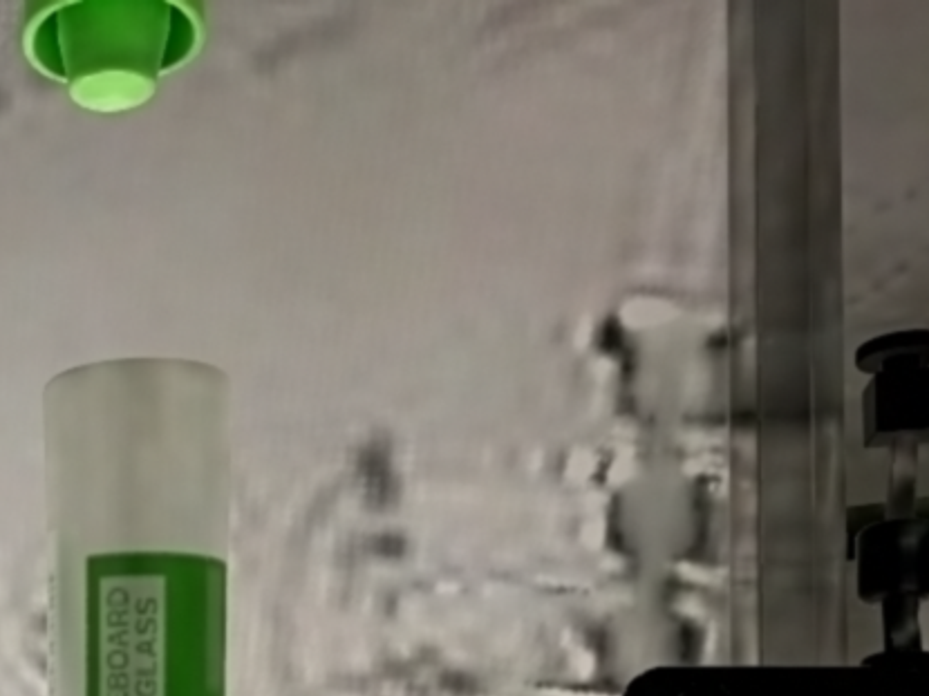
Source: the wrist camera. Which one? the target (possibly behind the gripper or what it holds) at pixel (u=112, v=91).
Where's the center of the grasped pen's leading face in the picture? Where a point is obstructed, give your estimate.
[137, 382]

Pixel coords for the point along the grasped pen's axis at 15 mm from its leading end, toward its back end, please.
[136, 534]

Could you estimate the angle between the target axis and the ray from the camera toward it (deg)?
62

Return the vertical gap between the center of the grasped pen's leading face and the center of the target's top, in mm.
32.6

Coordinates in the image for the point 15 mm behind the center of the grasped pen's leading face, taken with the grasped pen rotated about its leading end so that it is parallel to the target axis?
[134, 532]

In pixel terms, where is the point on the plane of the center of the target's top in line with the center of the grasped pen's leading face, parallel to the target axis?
[143, 63]

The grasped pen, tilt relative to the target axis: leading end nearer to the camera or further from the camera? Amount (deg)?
4° nearer

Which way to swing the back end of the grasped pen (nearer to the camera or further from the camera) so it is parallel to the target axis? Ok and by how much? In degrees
4° nearer

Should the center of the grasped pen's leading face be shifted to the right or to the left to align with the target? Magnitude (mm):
3.1 mm left

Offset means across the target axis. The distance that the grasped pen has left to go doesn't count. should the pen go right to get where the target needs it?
no

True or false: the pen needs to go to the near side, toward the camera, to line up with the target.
False

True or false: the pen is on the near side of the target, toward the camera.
True
